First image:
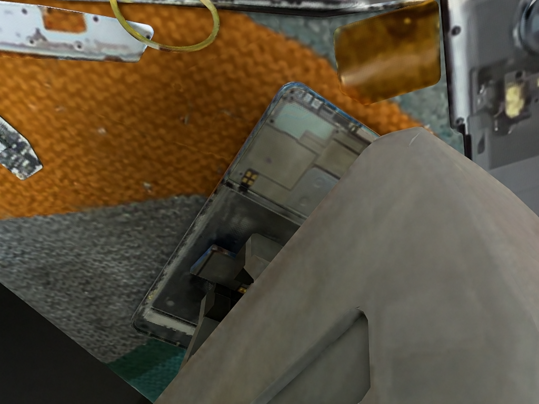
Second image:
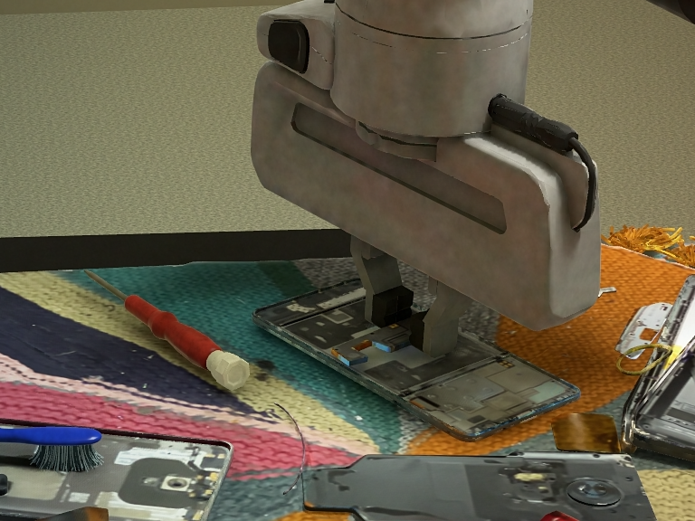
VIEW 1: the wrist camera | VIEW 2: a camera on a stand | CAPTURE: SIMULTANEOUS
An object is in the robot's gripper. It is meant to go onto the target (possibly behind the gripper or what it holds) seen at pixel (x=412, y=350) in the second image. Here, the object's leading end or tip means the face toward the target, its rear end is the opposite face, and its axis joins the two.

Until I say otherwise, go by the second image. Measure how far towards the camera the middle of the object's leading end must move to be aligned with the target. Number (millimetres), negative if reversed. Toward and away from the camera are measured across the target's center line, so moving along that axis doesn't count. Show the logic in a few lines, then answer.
The second image: leading end at x=392, y=340, target at x=412, y=350
The first image: leading end at x=262, y=282, target at x=262, y=261
Let g be the gap along the axis, d the offset away from the second image's camera, and s the offset to the right in the second image
s ≈ -9.9 mm
In the second image it looks 4.1 mm out along the axis: 0.89 g + 0.45 d = 4.1
In the first image it looks -0.5 mm across the axis (right is positive): -0.98 d - 0.2 s = -0.5
Solving: g = 3.3 mm, d = 2.5 mm
Answer: +2.5
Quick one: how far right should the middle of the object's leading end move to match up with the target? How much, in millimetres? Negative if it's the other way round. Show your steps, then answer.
Leading end at x=392, y=340, target at x=412, y=350
Gap along the axis ≈ 3.3 mm
Pushed straight on, it lands at x=391, y=346
Its miss has a component of 21.1 px left
Scale that way ≈ 2.13 px/mm
Offset = 21.1 / 2.13 = 9.9 mm
Answer: +9.9
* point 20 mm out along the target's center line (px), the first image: x=263, y=293
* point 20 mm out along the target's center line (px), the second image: x=415, y=312
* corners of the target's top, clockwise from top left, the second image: x=245, y=311, x=363, y=273, x=587, y=391, x=468, y=438
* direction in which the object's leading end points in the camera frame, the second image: [-0.04, 0.90, 0.44]
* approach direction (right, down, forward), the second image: [-0.06, 0.91, 0.42]
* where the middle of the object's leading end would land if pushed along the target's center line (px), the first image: x=262, y=278
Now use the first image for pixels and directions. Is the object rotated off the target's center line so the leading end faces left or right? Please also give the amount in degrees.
left, 1 deg
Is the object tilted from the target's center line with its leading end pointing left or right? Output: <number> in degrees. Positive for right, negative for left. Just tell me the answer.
-1
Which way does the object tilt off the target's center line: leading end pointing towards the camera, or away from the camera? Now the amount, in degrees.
towards, 1 deg
